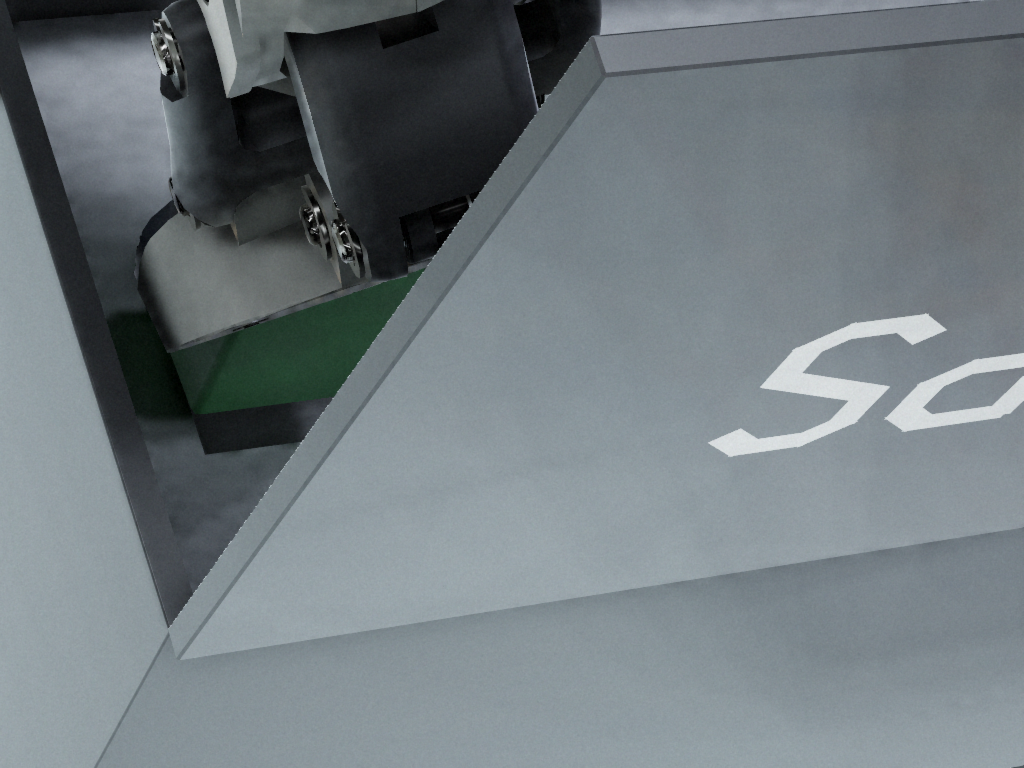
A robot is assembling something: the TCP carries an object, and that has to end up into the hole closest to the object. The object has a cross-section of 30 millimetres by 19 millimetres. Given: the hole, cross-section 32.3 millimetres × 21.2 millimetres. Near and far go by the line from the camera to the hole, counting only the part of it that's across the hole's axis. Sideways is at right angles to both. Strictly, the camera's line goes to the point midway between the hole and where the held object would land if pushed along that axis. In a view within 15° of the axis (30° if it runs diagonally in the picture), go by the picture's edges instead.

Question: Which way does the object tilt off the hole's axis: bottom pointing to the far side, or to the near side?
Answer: Near side

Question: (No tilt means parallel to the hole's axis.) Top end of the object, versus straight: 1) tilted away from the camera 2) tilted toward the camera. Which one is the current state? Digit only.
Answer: 1
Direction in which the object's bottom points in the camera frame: [-0.32, 0.55, 0.77]
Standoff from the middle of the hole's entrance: 1.0 mm

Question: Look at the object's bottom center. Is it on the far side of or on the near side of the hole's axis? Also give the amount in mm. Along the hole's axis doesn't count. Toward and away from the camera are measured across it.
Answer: 1.1 mm to the far side

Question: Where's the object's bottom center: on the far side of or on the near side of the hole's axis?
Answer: Far side
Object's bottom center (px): (271, 348)
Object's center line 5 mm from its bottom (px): (281, 327)
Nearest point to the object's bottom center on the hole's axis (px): (295, 368)
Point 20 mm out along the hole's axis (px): (335, 295)
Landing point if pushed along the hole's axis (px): (269, 352)
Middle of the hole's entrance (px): (293, 372)
